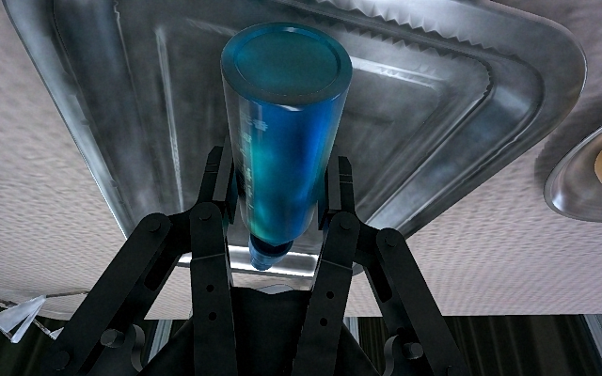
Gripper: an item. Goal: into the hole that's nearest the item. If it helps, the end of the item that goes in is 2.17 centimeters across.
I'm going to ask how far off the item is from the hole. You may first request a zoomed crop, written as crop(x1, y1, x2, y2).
crop(190, 140, 330, 280)
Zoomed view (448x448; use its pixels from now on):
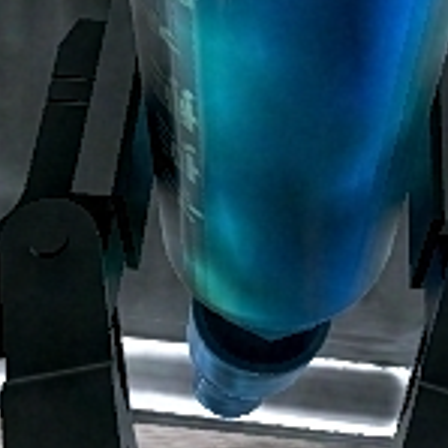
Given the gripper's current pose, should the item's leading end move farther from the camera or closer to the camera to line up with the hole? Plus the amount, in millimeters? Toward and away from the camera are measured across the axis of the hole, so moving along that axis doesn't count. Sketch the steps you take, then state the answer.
Leading end at (275, 284), hole at (263, 306)
Gap along the axis ≈ 12.0 mm
Pushed straight in, it lands at (264, 307)
Its miss has a component of 0.5 px closer to the camera
Scale that way ≈ 4.53 px/mm
Offset = 0.5 / 4.53 = 0.1 mm
So: 0.1 mm farther
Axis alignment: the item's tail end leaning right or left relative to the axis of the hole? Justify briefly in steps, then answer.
Leading end at (275, 284)
50 mm back along its center line: (284, 147)
If it were straight, that would be at (333, 151)
The difference has a component of 46.0 px left
At about 6.53 px/mm, that's 46.0 / 6.53 = 7.0 mm
Its tail end leans asin(7.0 / 50) = 8° that way, so its leading end points right
So: Left
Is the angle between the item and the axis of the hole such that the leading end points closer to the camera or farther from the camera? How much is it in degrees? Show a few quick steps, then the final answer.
Leading end at (275, 284)
50 mm back along its center line: (284, 147)
If it were straight, that would be at (333, 151)
The difference has a component of 14.2 px closer to the camera
At about 5.43 px/mm, that's 14.2 / 5.43 = 2.6 mm
Its tail end leans asin(2.6 / 50) = 3° that way, so its leading end points farther from the camera
So: 3° farther
